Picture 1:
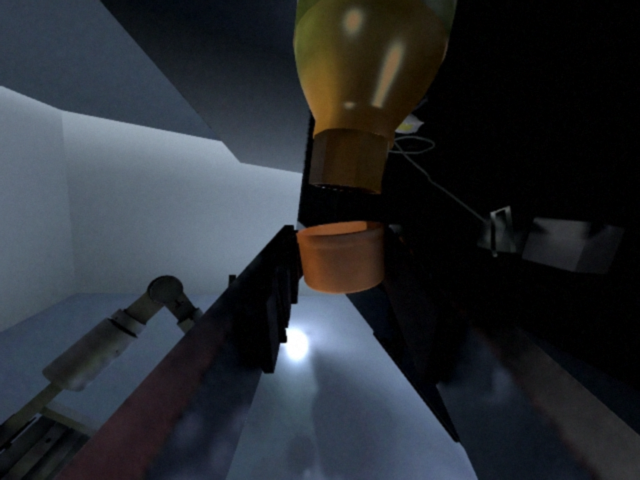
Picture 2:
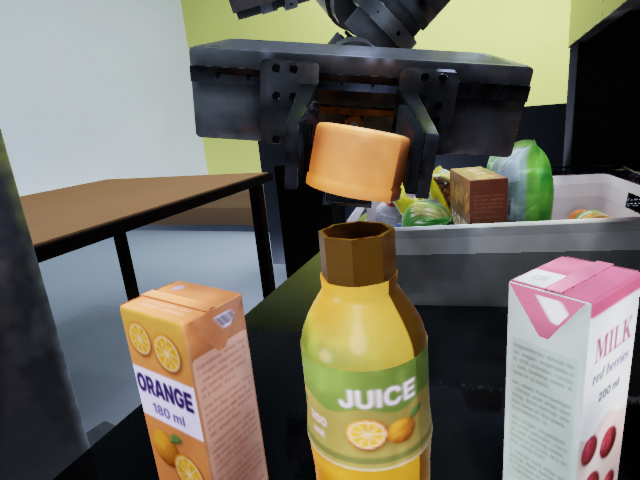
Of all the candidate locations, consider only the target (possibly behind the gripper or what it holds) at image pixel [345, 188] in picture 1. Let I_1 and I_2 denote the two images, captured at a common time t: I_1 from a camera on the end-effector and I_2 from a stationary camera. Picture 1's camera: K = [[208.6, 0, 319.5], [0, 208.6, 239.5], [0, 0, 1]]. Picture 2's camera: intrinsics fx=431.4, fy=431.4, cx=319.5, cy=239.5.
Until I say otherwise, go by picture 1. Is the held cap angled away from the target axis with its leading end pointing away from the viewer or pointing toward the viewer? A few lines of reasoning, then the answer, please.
If it were straight, the held cap would be seen about 97° from end-on
It's seen about 98° from end-on
Its back end leans 98 - 97 = 1° away from the viewer, so its leading end points toward the viewer
So: toward
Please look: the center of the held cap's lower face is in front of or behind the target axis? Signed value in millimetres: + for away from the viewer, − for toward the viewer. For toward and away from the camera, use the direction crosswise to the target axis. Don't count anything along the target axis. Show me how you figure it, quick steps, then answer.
Picture 1: leading end at (338, 227), target at (345, 188)
Picture 2: leading end at (352, 188), target at (355, 229)
Let g be the gap along the axis, d the offset away from picture 1's camera, and s the offset to the right in picture 1
s ≈ 0.0 mm
In picture 1 it looks 13.8 mm out along the axis: 1.0 g + 0.07 d = 13.8
In picture 2 it looks 13.3 mm out along the axis: 0.97 g - 0.25 d + 0.01 s = 13.3
Solving: g = 13.8 mm, d = 0.3 mm
So: 0.3
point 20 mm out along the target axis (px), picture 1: (336, 244)
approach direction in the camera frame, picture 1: [0.14, -0.97, -0.18]
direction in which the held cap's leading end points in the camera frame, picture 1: [-0.11, -0.98, -0.19]
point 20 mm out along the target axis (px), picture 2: (351, 169)
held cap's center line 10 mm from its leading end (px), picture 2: (358, 158)
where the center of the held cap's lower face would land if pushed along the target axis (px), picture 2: (355, 229)
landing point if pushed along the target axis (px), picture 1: (344, 188)
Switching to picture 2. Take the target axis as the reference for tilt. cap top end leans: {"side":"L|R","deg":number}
{"side":"R","deg":14}
